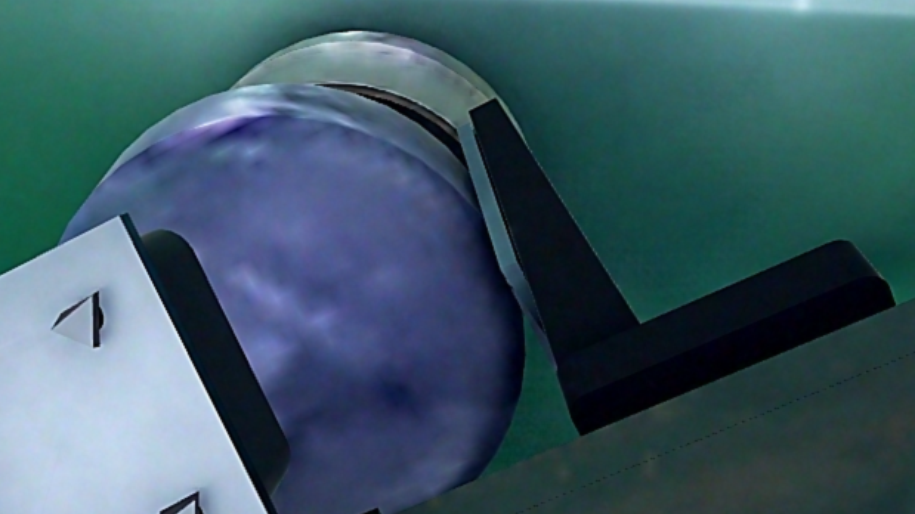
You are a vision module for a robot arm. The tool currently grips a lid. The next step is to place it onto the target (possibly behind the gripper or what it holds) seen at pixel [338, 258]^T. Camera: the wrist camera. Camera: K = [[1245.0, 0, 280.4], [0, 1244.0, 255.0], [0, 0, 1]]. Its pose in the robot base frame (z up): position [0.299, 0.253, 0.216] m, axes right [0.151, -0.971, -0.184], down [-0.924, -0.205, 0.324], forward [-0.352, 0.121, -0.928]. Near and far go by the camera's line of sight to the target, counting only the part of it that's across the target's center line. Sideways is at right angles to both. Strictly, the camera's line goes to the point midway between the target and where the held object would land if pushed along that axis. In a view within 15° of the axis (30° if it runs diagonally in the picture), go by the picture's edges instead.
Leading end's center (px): [289, 299]
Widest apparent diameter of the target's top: 372 px
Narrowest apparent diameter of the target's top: 343 px
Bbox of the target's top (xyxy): [159, 74, 527, 425]
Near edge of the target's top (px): [416, 91]
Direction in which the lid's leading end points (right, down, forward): [0.08, -0.34, 0.94]
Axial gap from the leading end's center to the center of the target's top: 21.9 mm
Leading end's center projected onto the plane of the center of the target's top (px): [313, 250]

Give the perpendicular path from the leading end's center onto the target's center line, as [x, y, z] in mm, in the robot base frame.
[-0.5, -4.0, 0.0]

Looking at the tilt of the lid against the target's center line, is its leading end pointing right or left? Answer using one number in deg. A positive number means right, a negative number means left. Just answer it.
-6

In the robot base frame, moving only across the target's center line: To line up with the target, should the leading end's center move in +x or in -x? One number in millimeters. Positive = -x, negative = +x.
0.5

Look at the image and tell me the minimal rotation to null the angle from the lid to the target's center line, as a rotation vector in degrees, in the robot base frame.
[-6, 0, 0]
